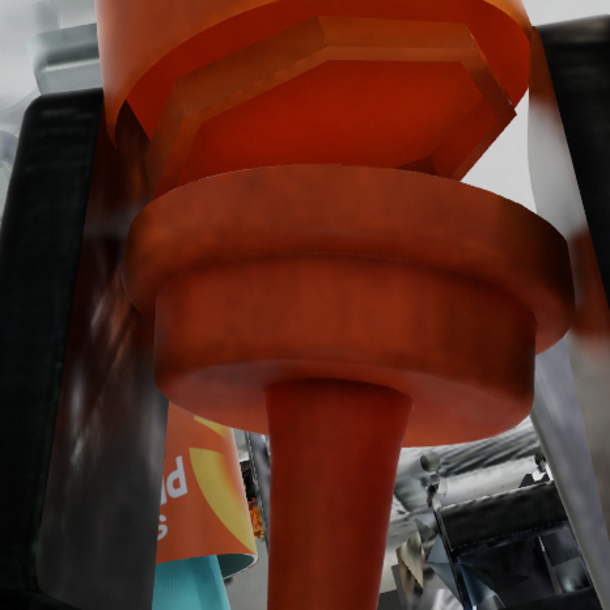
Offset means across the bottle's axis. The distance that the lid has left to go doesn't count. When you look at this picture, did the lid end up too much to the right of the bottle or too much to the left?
left
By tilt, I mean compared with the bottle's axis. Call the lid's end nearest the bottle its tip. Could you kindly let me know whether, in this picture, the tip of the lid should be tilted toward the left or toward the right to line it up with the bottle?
The tip should be tilted toward the left.
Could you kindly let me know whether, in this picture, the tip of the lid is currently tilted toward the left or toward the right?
The tip is tilted toward the right.
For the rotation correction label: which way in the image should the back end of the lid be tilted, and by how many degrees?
Right, 16°
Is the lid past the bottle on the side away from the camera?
Yes
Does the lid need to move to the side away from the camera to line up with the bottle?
No
